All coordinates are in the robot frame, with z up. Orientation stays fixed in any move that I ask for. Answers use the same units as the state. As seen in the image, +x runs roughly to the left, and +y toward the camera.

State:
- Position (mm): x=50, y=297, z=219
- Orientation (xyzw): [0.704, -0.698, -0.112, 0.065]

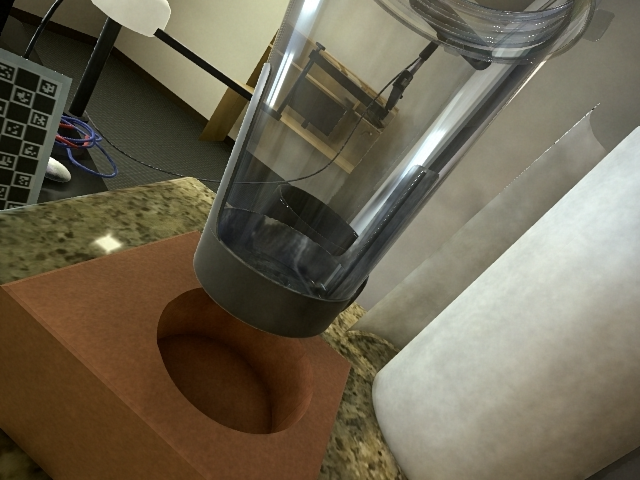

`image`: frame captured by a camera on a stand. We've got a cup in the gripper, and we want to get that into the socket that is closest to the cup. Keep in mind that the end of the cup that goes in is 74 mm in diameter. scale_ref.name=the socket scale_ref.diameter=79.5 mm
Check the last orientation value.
[0.704, -0.698, -0.112, 0.065]

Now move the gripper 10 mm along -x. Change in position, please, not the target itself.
x=-10, y=0, z=0
